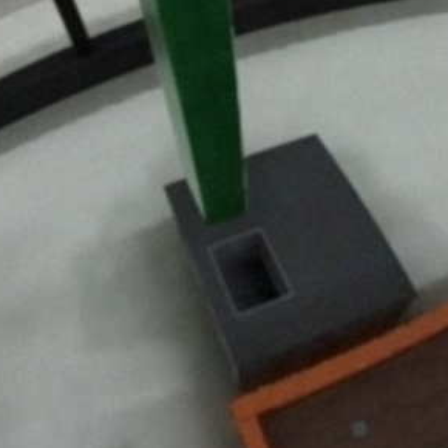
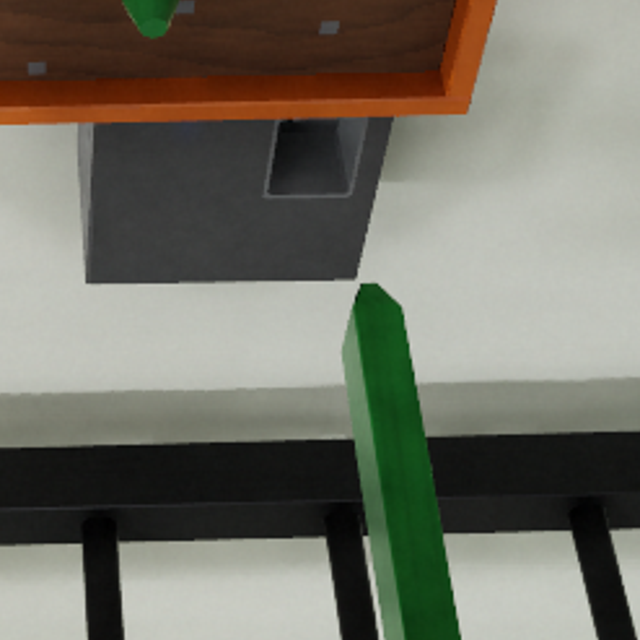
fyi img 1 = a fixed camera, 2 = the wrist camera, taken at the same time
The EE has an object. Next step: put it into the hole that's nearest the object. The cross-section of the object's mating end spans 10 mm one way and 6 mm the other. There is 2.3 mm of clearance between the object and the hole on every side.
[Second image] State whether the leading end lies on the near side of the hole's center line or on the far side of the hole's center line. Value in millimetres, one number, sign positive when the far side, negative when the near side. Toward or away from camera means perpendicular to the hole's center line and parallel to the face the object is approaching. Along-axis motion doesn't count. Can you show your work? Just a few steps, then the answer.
The second image: leading end at (365, 295), hole at (314, 158)
The first image: leading end at (218, 210), hole at (249, 270)
Let g be the gap along the axis, d the offset away from the second image's camera, and s the offset to the right in the second image
s ≈ 3.3 mm
In the second image it looks 17.6 mm out along the axis: 0.77 g + 0.64 d - 0.01 s = 17.6
In the first image it looks -4.1 mm across the axis (right is positive): -0.54 d - 0.84 s = -4.1
Solving: g = 20.9 mm, d = 2.5 mm
Answer: 2.5

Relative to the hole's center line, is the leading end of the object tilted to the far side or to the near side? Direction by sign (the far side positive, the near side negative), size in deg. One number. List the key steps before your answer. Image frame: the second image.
If it were straight, the object would be seen about 55° from end-on
It's seen about 55° from end-on
Its tail end leans 55 - 55 = 0°
Answer: 0

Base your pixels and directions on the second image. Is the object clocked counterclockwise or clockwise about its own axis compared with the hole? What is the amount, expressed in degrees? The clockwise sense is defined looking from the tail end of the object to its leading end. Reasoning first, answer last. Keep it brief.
Across its leading end, its midline runs from (352, 295) to (378, 295)
Matched to the hole, that would run from (352, 296) to (378, 295)
So it's rolled about 0°
Answer: 0°

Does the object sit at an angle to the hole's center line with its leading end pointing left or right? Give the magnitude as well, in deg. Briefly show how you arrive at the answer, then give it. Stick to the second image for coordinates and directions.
Leading end at (365, 295)
30 mm back along its center line: (401, 513)
If it were straight, that would be at (404, 512)
The difference has a component of 3.0 px left
At about 9.07 px/mm, that's 3.0 / 9.07 = 0.3 mm
Its tail end leans asin(0.3 / 30) = 1° that way, so its leading end points right
Answer: 1° right

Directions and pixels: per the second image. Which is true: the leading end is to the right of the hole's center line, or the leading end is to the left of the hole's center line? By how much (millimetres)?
3.3 mm right
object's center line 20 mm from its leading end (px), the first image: (201, 113)
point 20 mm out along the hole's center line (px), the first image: (245, 212)
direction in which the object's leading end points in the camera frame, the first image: [0.17, 0.42, 0.89]
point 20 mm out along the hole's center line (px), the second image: (335, 283)
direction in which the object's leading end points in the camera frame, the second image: [0.00, -0.77, 0.64]
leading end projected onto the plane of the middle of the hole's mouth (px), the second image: (342, 165)
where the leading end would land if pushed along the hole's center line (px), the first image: (228, 270)

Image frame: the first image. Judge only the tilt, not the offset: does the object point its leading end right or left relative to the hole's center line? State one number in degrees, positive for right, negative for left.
0

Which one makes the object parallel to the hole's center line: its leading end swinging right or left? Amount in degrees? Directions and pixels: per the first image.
0°
